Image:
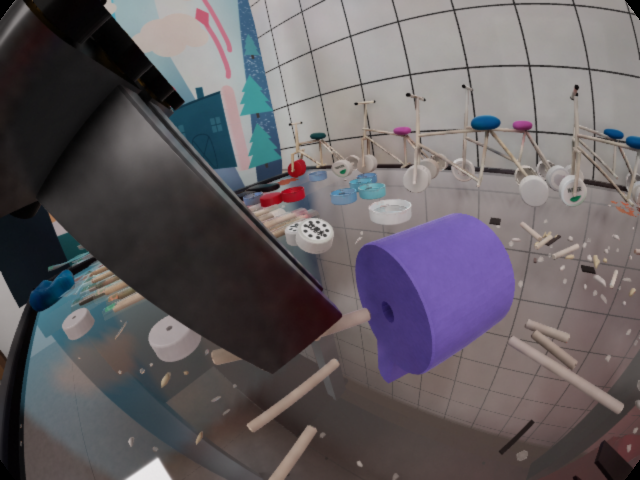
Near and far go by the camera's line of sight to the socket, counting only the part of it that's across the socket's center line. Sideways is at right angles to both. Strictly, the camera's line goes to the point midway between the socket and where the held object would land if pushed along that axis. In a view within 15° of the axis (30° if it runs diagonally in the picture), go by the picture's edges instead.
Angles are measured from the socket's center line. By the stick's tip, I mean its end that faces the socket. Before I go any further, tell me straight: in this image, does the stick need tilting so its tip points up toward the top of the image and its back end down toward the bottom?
Yes
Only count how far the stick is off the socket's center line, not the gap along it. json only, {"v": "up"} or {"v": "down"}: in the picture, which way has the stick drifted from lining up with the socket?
{"v": "up"}
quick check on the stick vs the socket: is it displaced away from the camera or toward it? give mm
away from the camera, 2 mm
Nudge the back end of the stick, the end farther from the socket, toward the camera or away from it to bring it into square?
Away from it
